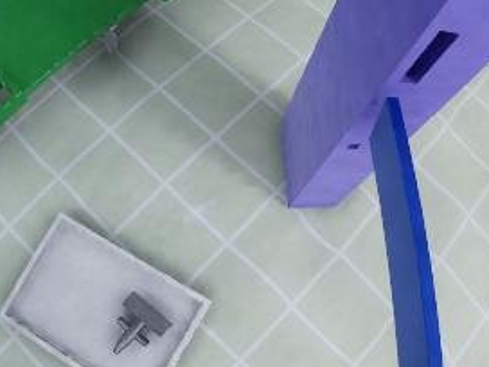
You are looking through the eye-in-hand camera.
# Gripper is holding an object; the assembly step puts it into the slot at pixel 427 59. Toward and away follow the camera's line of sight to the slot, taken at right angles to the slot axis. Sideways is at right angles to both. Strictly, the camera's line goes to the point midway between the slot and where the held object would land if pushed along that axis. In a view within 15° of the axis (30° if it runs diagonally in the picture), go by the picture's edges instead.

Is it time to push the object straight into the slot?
No. Swing the object's tail end 7° away from the camera, pivoting on its leading end. Turn it 8° clockwise, as seen from its tail end. Shift the object 17 mm right and 24 mm toward the camera. Then slide it straight in.
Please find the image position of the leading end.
(382, 118)
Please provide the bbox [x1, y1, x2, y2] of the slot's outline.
[398, 30, 460, 84]
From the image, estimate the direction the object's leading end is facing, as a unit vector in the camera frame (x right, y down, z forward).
[-0.03, -0.95, 0.31]
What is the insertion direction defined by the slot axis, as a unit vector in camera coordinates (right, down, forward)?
[-0.06, -0.98, 0.19]
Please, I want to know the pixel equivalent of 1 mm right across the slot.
3.5
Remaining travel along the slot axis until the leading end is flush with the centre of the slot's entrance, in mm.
4 mm
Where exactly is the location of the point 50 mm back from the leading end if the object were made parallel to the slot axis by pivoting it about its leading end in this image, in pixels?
(406, 274)
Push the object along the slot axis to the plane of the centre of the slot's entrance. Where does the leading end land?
(380, 107)
